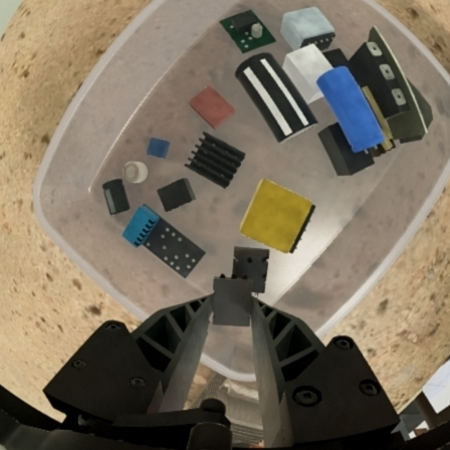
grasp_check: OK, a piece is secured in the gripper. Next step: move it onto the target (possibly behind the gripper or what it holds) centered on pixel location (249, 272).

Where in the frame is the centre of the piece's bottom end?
(232, 300)
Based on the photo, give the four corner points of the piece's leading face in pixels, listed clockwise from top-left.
(214, 276), (252, 278), (249, 322), (213, 320)
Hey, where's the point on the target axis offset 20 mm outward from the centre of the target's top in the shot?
(249, 287)
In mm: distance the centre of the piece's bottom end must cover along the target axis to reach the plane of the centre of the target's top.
13.1 mm
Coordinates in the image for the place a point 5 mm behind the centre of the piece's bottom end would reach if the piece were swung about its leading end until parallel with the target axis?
(231, 305)
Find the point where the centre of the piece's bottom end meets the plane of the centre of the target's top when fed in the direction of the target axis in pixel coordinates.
(234, 289)
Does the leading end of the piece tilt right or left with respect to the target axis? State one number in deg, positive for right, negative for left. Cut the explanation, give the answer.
-1
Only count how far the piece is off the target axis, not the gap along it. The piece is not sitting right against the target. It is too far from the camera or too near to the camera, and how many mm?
Too far from the camera, by 11.4 mm.
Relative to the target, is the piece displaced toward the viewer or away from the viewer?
Away from the viewer
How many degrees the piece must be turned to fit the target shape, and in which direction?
2° clockwise
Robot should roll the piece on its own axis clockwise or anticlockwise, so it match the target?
clockwise
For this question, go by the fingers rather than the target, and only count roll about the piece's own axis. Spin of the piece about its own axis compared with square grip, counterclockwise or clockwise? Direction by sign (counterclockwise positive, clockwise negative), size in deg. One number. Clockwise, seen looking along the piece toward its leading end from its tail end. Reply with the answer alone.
1
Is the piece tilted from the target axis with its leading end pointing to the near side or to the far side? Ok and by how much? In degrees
far side, 6°
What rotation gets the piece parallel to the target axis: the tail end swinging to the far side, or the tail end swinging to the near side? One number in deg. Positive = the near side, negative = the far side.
-6
